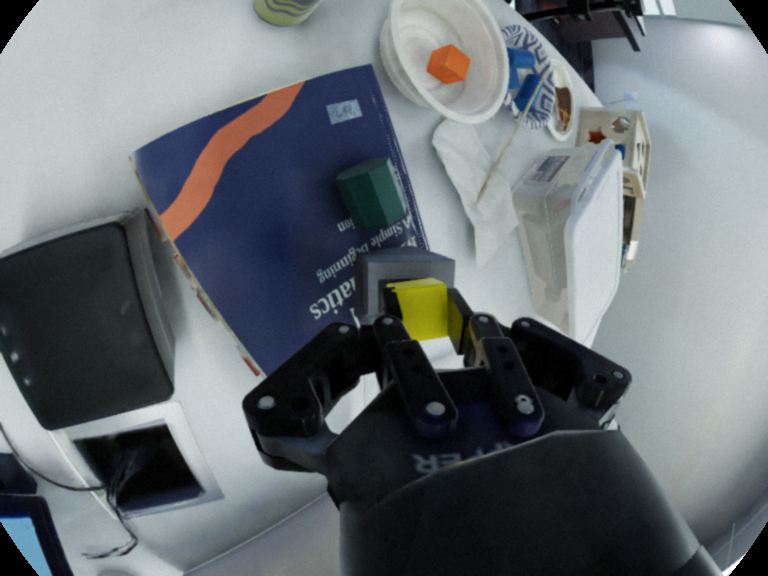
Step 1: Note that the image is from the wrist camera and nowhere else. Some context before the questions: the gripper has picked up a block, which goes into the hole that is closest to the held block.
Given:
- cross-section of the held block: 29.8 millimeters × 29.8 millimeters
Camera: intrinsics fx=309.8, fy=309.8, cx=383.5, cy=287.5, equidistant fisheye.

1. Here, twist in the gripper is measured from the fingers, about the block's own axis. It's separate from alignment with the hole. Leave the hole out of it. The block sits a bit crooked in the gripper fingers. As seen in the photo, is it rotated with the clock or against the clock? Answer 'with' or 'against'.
against

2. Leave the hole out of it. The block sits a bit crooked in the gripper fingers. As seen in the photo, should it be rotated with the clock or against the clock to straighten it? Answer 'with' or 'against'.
with

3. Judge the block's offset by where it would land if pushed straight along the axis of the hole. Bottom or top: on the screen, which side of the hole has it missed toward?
top

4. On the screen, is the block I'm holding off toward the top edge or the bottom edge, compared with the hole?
top

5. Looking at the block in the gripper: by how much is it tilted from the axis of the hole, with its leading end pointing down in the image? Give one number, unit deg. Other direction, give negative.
6

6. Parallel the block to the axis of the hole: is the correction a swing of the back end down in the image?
Yes

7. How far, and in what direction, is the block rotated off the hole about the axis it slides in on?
7 degrees counterclockwise

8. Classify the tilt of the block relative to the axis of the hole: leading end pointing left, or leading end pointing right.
Right

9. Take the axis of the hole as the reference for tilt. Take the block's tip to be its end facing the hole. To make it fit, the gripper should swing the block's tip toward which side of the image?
Left

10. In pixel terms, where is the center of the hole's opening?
(400, 300)

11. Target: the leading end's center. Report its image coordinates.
(412, 304)

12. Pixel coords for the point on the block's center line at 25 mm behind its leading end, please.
(420, 312)

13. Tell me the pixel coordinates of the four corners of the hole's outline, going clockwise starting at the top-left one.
(378, 279), (422, 278), (421, 320), (378, 323)

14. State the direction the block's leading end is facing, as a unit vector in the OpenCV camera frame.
[-0.08, -0.13, 0.99]

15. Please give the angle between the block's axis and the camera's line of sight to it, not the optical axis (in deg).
15 deg

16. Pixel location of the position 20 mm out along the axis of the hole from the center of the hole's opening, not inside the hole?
(407, 309)

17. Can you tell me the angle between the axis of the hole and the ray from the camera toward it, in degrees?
20 deg

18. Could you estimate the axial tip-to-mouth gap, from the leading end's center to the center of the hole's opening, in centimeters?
1.9 cm

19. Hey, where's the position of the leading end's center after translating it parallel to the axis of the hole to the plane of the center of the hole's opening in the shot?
(405, 296)

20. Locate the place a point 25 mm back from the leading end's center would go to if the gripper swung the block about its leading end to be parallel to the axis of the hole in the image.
(424, 316)

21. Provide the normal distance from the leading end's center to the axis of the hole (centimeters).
0.5 cm
